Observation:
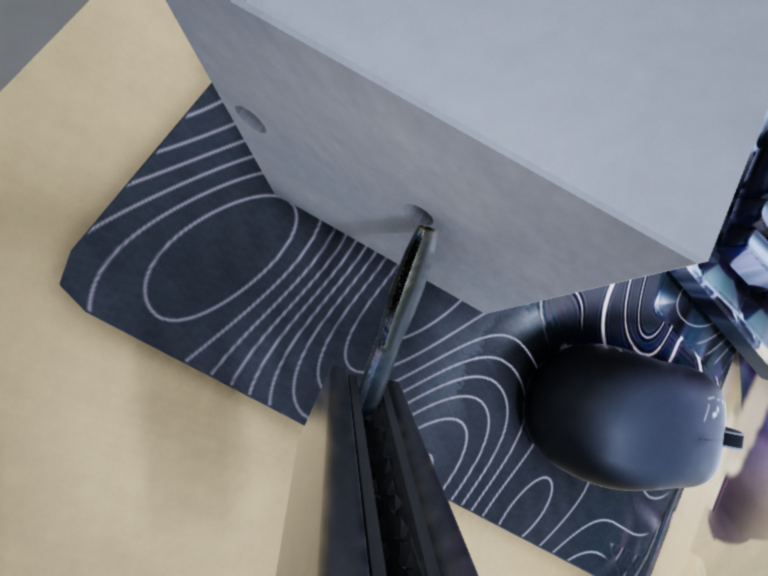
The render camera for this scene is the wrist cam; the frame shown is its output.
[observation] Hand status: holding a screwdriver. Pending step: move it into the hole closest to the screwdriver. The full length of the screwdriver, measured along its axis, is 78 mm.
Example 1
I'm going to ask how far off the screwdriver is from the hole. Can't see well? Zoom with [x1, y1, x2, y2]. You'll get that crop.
[310, 200, 510, 400]
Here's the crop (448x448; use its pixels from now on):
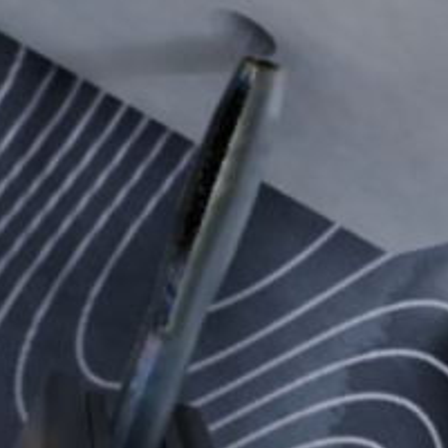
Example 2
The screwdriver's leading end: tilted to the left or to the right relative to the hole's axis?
Left
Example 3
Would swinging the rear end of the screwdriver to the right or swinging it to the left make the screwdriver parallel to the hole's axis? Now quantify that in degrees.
Left, 10°
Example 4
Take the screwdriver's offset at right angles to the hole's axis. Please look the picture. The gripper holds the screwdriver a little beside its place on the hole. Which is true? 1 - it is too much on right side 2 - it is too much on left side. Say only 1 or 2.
1
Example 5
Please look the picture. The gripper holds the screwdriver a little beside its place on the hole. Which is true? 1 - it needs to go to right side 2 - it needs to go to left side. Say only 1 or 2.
2
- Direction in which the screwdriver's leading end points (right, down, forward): [0.34, -0.94, -0.06]
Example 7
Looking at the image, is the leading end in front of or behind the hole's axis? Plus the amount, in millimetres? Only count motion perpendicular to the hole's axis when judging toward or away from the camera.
In front, 1 mm
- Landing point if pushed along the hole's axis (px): (274, 47)
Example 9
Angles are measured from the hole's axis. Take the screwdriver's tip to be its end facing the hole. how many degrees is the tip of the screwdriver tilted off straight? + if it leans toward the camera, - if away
+14°
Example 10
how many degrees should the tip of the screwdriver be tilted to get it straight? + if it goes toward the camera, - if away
-14°
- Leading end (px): (265, 64)
